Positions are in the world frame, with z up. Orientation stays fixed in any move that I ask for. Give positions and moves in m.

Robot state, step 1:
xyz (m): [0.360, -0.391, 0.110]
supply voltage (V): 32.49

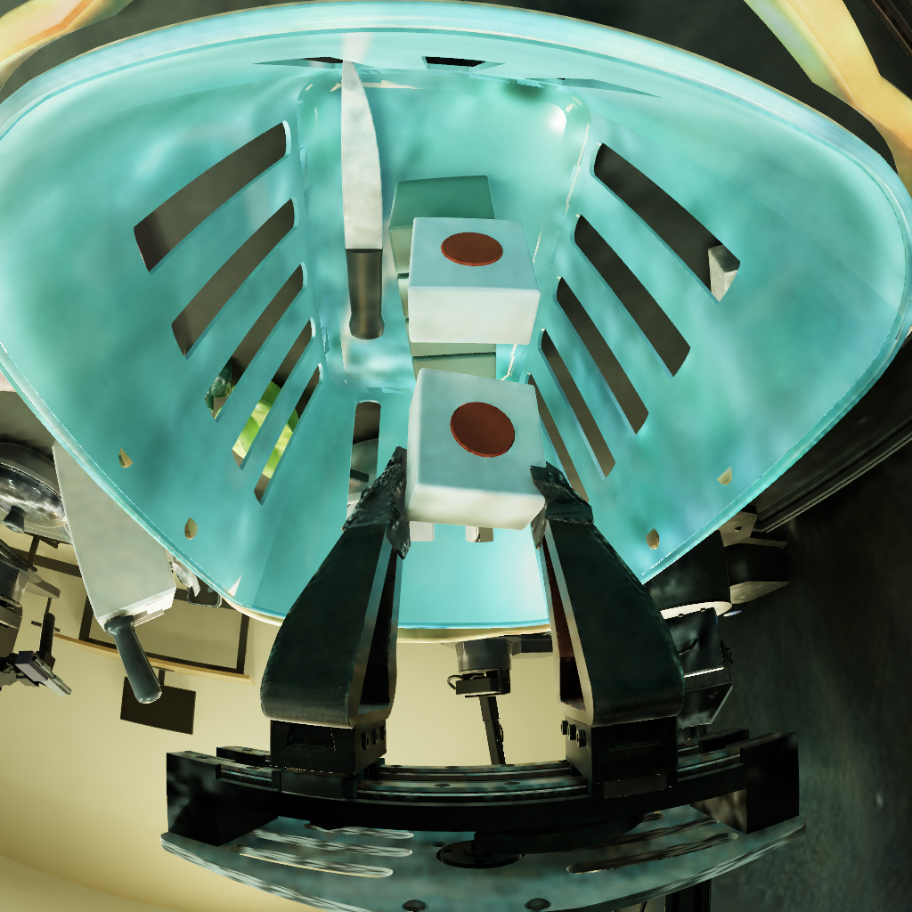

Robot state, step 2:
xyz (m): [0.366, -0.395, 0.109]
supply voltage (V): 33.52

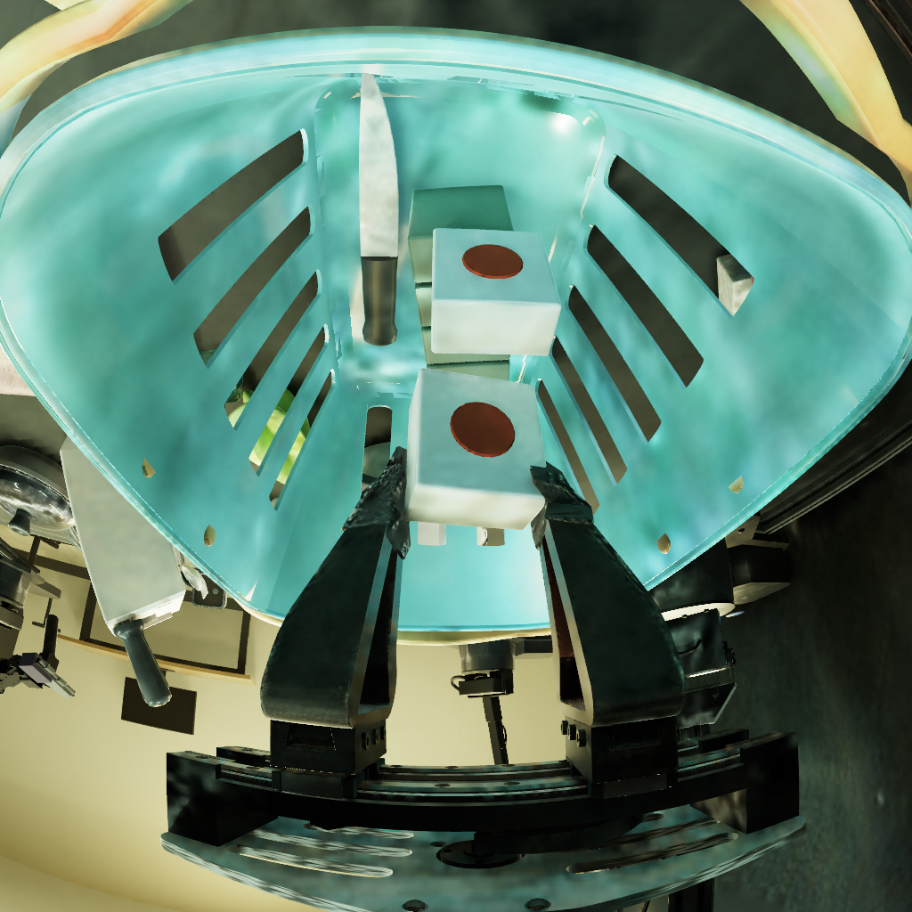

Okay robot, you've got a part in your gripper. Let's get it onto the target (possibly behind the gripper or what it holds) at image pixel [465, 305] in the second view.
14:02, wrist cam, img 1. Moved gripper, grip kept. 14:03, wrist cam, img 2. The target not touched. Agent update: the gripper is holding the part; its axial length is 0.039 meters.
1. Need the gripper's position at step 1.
[0.360, -0.391, 0.110]
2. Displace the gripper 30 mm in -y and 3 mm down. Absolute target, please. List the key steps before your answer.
Now at [0.366, -0.395, 0.109]
Move by [0.000, -0.030, -0.003]
x: 0.366 + 0.000 = 0.366
y: -0.395 - 0.030 = -0.425
z: 0.109 - 0.003 = 0.106
=> [0.366, -0.425, 0.106]
